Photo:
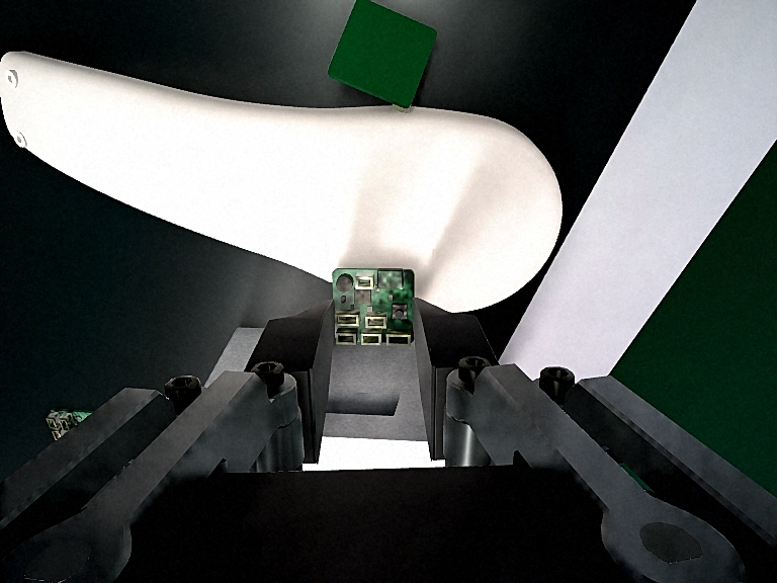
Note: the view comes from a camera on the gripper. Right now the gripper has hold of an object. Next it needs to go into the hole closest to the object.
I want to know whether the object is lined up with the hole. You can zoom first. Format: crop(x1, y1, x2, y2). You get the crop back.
crop(260, 240, 490, 470)
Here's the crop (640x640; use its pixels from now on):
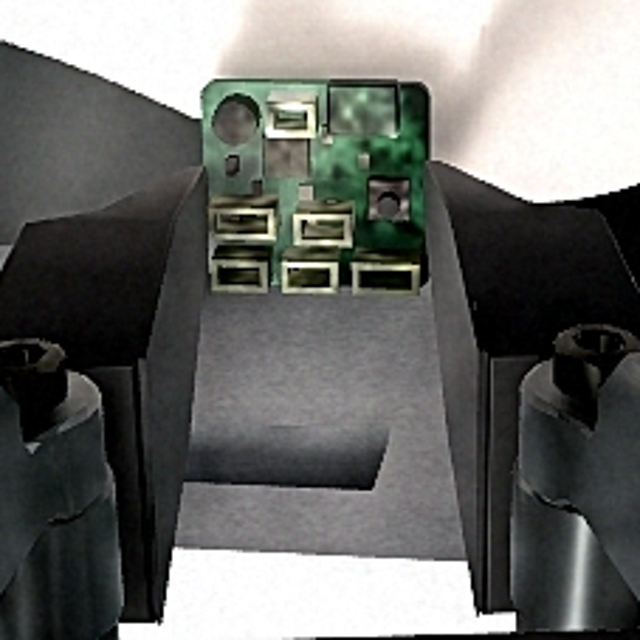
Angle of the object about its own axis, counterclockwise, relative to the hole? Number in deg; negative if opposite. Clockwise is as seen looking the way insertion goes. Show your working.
Across its leading end, its midline runs from (208, 288) to (429, 293)
Matched to the hole, that would run from (208, 288) to (429, 293)
So it's rolled about 0°
=> 0
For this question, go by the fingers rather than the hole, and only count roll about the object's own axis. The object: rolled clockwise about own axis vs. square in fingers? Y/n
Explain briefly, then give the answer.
Across its leading end, its midline runs from (208, 288) to (429, 293)
Square in the fingers, that would run from (206, 293) to (429, 288)
So it's rolled about 7° clockwise
=> Yes
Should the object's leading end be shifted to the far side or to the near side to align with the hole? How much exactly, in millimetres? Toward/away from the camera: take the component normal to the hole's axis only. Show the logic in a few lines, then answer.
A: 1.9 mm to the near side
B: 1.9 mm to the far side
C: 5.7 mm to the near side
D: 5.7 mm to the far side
Leading end at (318, 291), hole at (262, 454)
Gap along the axis ≈ 21.4 mm
Pushed straight in, it lands at (325, 438)
Its miss has a component of 11.5 px to the far side
Scale that way ≈ 6.07 px/mm
Offset = 11.5 / 6.07 = 1.9 mm
=> A
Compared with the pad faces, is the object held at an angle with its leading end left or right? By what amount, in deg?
0 degrees
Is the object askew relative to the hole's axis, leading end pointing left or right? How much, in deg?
2 degrees left
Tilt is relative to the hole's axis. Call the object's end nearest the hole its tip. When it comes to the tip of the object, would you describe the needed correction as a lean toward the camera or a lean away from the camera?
Away
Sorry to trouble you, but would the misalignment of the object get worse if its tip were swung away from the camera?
No
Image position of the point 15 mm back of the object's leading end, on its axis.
(314, 160)
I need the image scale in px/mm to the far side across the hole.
6.1
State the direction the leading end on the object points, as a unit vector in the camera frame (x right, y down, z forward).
[0.01, 0.94, 0.33]
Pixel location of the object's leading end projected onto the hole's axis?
(250, 306)
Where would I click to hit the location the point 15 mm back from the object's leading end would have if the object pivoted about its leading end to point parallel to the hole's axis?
(312, 174)
